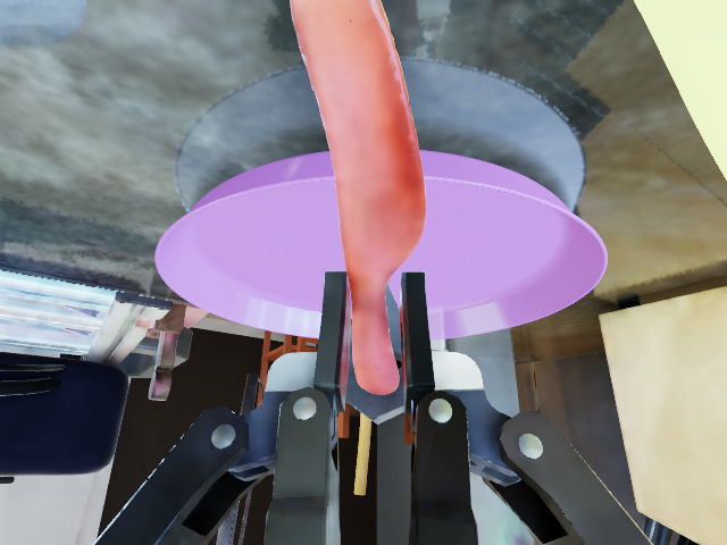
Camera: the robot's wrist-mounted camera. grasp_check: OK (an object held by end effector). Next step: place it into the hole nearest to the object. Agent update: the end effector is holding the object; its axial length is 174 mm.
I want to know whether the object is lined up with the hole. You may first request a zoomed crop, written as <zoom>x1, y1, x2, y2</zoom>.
<zoom>330, 310, 500, 480</zoom>
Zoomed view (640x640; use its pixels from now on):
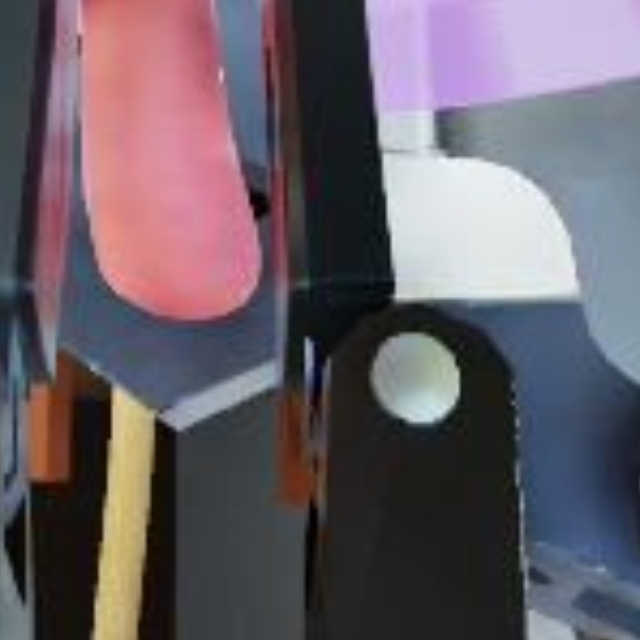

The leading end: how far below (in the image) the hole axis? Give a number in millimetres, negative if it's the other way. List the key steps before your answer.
Leading end at [180, 311], hole at [176, 186]
Gap along the axis ≈ 0.7 mm
Pushed straight in, it lands at [181, 311]
Its miss has a component of 125.6 px toward the bottom of the picture
Scale that way ≈ 8.05 px/mm
Offset = 125.6 / 8.05 = 15.6 mm
=> +15.6

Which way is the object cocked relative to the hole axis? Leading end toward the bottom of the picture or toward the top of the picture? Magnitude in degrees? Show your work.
Leading end at [180, 311]
50 mm back along its center line: [173, 119]
If it were straight, that would be at [135, 245]
The difference has a component of 128.9 px toward the top of the picture
At about 10.22 px/mm, that's 128.9 / 10.22 = 12.6 mm
Its tail end leans asin(12.6 / 50) = 15° that way, so its leading end points toward the bottom of the picture
=> 15° down

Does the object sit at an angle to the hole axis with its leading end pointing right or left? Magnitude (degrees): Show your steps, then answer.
Leading end at [180, 311]
50 mm back along its center line: [173, 119]
If it were straight, that would be at [135, 245]
The difference has a component of 37.0 px right
At about 10.25 px/mm, that's 37.0 / 10.25 = 3.6 mm
Its tail end leans asin(3.6 / 50) = 4° that way, so its leading end points left
=> 4° left
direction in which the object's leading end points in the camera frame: [0.04, 0.60, 0.80]
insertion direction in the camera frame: [0.12, 0.38, 0.92]
